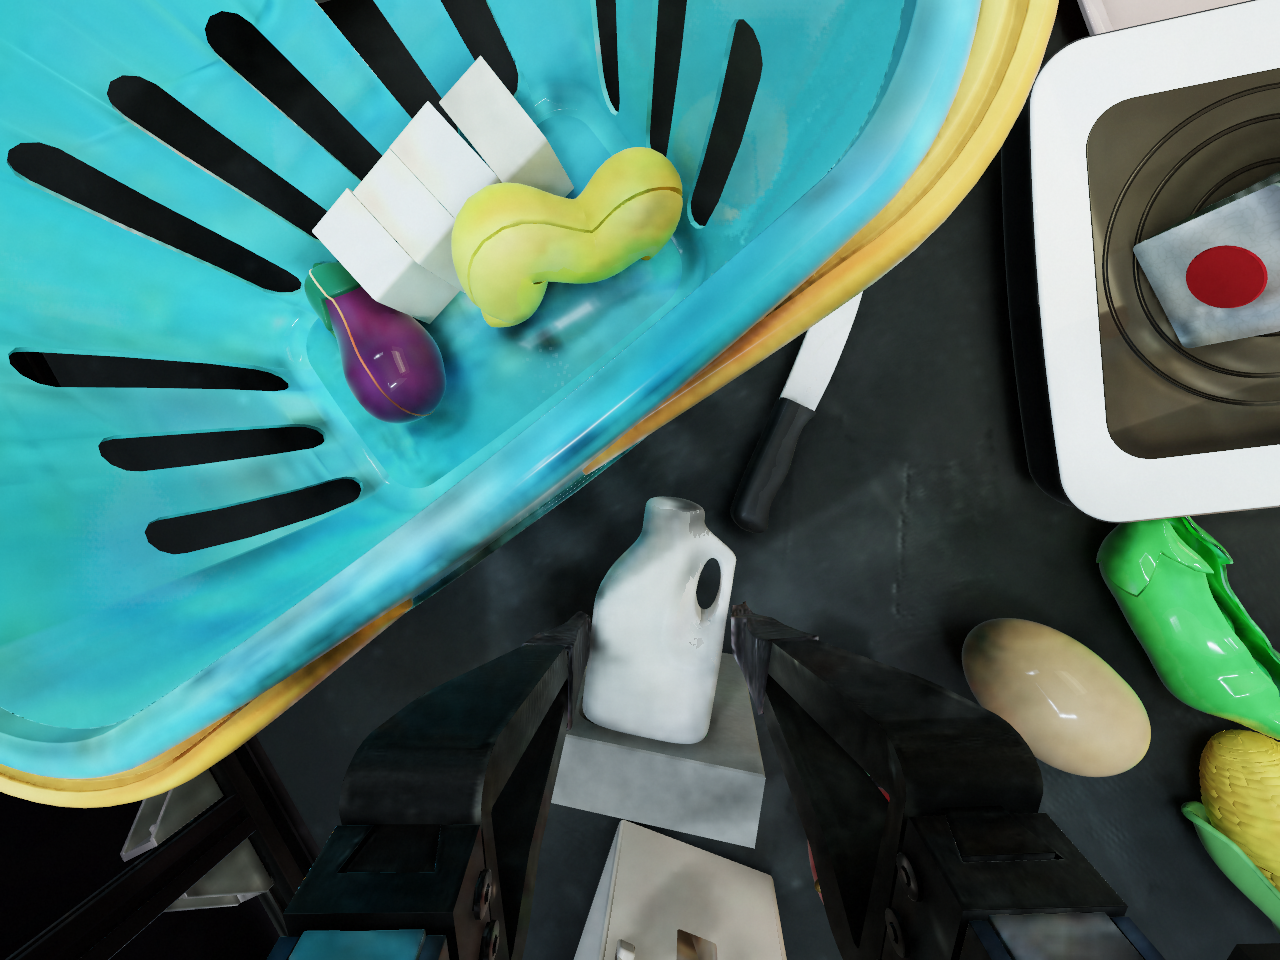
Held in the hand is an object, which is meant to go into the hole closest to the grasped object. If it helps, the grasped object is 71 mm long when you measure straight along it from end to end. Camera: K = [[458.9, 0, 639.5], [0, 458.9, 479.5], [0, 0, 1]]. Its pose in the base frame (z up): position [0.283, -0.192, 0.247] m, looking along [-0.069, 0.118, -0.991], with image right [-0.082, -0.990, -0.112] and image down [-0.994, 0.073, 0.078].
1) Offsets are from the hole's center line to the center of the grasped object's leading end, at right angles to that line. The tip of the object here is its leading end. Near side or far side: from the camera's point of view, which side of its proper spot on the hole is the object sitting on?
Near side
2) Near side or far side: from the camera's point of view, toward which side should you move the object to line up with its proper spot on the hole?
Far side
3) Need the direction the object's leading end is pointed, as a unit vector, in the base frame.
[-0.97, 0.22, -0.09]
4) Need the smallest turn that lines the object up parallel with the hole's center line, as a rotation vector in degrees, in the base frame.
[1, 5, 1]
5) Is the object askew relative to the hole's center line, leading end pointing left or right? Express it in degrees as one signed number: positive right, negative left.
-1
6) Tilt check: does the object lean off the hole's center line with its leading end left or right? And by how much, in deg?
1 degree left
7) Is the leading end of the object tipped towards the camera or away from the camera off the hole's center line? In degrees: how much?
5 degrees away
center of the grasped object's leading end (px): (646, 708)
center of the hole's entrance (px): (645, 705)
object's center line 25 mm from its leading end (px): (656, 640)
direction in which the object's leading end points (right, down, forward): [-0.13, 0.98, 0.18]
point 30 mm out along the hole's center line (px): (655, 621)
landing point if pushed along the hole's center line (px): (645, 712)
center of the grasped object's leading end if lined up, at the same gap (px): (645, 702)
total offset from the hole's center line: 3.7 mm
